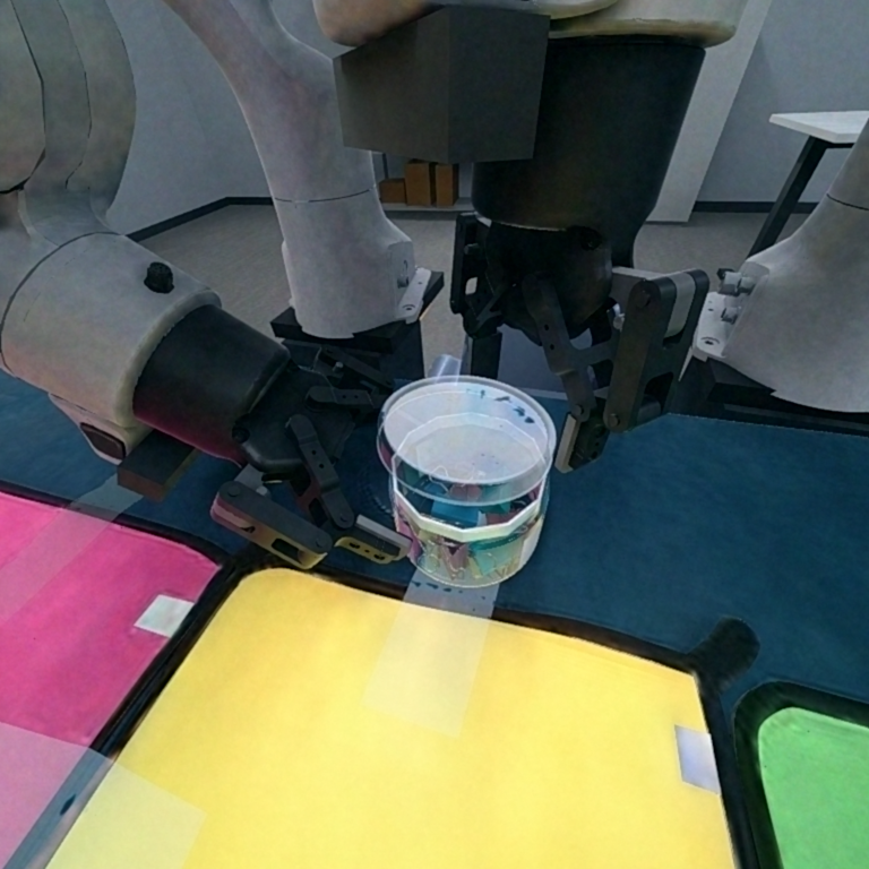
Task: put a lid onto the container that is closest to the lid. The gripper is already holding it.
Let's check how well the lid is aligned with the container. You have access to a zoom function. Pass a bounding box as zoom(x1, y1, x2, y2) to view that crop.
zoom(310, 320, 580, 590)
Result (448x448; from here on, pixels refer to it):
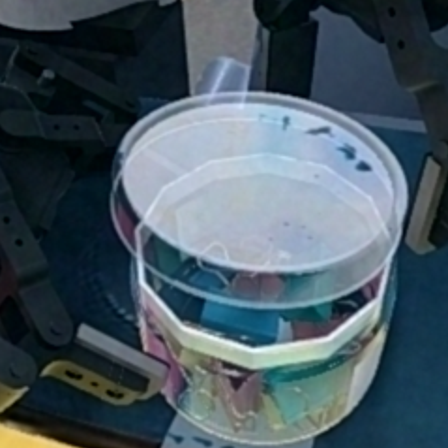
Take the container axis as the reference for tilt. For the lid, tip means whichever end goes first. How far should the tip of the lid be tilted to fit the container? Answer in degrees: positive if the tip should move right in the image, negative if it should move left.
+5°
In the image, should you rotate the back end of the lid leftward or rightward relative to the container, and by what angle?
Leftward, 5°
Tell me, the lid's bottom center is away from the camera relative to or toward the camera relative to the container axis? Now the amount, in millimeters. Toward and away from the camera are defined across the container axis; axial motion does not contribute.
6.7 mm away
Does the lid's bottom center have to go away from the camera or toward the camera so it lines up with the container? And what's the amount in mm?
6.7 mm toward
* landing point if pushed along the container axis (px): (254, 224)
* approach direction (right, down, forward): [0.05, 0.71, 0.70]
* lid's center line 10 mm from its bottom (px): (257, 174)
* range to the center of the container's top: 22.8 cm
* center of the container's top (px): (262, 238)
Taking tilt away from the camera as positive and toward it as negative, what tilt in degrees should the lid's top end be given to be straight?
-6°
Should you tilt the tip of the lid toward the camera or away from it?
away
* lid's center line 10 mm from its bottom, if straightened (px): (255, 176)
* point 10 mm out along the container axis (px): (263, 219)
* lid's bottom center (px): (255, 196)
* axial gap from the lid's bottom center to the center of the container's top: 14.9 mm
